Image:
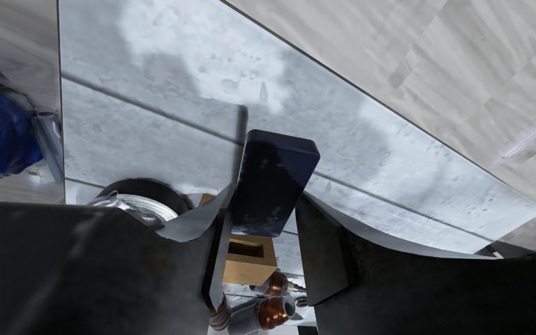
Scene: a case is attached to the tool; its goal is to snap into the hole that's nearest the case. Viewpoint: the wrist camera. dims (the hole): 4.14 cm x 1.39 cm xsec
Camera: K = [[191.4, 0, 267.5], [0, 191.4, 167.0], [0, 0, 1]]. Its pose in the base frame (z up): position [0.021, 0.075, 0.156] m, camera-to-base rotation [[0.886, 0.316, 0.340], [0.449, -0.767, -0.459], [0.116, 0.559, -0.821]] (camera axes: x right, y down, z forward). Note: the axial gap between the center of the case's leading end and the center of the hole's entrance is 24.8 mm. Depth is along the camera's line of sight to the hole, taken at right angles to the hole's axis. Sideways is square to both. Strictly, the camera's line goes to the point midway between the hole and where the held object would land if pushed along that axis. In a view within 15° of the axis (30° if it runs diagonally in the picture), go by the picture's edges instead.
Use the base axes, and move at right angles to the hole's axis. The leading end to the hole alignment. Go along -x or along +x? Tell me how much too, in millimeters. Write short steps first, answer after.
Move right ≈ 0.2 mm, along [0.86, 0.00, 0.50]
Move farther from the camera ≈ -0.5 mm, along [0.50, 0.00, -0.86]
x: 0.2 × 0.86 + -0.5 × 0.5 = -0.1 mm
Answer: 0.1 mm -x
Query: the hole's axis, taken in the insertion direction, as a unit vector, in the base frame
[0.00, -1.00, 0.00]
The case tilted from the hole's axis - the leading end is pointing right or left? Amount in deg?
8° right
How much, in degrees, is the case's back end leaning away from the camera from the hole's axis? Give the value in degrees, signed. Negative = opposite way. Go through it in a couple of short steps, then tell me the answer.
If it were straight, the case would be seen about 45° from end-on
It's seen about 33° from end-on
Its back end leans 45 - 33 = 12° closer to the camera, so its leading end points farther from the camera
Answer: -12
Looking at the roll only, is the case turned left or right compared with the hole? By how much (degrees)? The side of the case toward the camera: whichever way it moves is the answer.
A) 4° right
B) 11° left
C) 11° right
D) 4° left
D
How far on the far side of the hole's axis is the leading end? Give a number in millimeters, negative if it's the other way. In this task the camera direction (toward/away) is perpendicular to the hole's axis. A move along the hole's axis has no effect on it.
0.5
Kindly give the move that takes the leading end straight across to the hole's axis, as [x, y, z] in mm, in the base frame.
[-0.1, 0.0, 0.5]
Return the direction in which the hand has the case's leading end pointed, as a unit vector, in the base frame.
[0.24, -0.96, -0.12]
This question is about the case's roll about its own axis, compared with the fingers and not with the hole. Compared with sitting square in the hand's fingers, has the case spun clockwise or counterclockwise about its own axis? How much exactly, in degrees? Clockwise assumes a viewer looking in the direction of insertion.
1° counterclockwise
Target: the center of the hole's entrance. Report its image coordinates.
(242, 247)
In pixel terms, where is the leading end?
(254, 229)
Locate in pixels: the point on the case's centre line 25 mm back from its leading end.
(260, 210)
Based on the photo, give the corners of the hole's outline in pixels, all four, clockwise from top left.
(219, 236), (262, 244), (264, 258), (218, 251)
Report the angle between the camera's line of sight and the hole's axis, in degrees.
40
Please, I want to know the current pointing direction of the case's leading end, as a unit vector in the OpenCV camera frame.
[-0.24, 0.75, 0.62]
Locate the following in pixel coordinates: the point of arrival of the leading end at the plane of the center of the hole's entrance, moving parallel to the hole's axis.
(242, 247)
